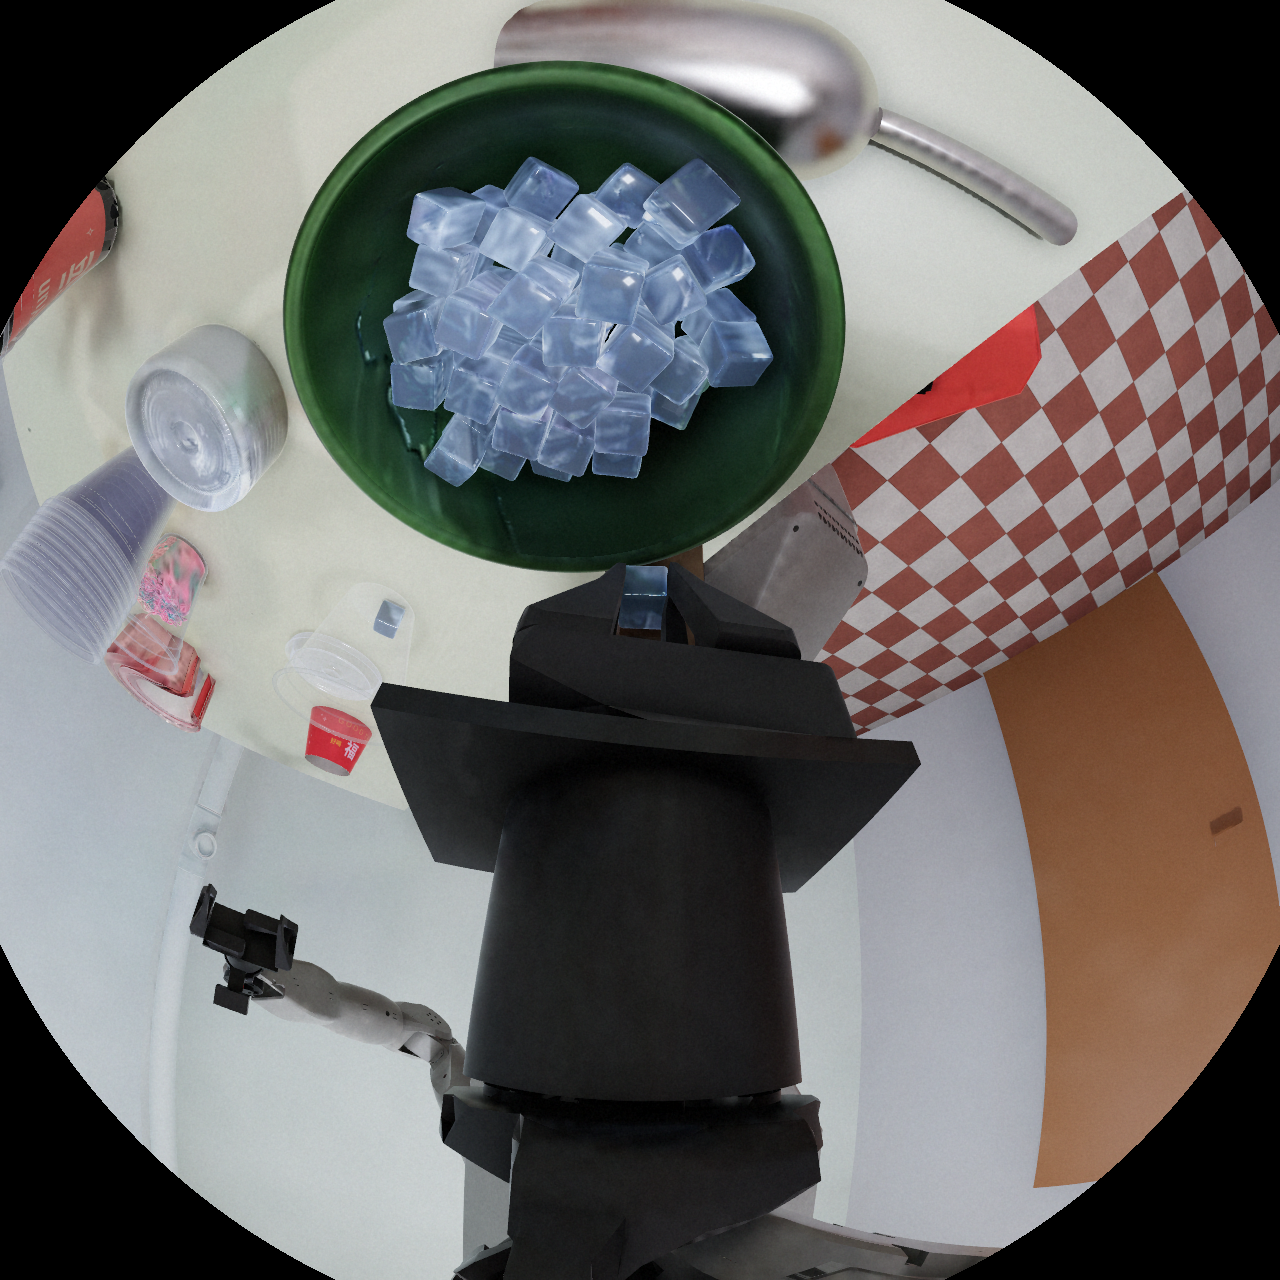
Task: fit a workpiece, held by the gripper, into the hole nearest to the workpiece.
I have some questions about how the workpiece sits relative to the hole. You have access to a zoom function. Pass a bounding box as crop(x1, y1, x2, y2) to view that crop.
crop(570, 540, 680, 650)
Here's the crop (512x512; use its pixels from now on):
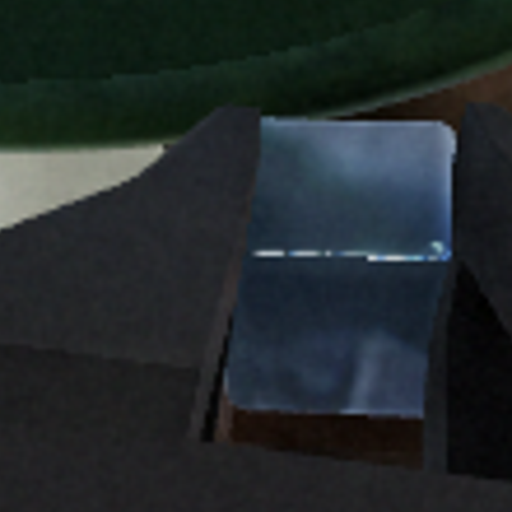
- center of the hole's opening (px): [342, 357]
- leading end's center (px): [342, 344]
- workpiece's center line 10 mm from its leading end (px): [343, 256]
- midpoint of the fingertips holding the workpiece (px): [349, 176]
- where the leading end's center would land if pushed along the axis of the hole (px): [342, 359]
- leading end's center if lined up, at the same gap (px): [342, 342]
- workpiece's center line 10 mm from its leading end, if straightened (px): [347, 264]

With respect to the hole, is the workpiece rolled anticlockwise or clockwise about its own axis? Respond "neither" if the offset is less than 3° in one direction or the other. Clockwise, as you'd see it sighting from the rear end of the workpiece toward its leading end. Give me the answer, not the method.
neither

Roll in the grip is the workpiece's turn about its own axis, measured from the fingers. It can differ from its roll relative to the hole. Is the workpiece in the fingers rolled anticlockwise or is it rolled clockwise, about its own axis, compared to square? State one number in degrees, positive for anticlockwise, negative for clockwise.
-0.1

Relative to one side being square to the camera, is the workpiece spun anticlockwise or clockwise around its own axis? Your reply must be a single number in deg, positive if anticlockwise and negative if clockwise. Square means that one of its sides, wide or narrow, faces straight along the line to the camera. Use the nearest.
-2.1

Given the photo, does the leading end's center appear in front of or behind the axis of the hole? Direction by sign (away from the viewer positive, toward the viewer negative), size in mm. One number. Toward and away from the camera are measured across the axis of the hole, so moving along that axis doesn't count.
0

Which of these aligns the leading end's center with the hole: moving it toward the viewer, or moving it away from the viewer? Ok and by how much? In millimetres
0 mm

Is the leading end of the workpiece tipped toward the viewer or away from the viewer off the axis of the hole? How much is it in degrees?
4.8° toward
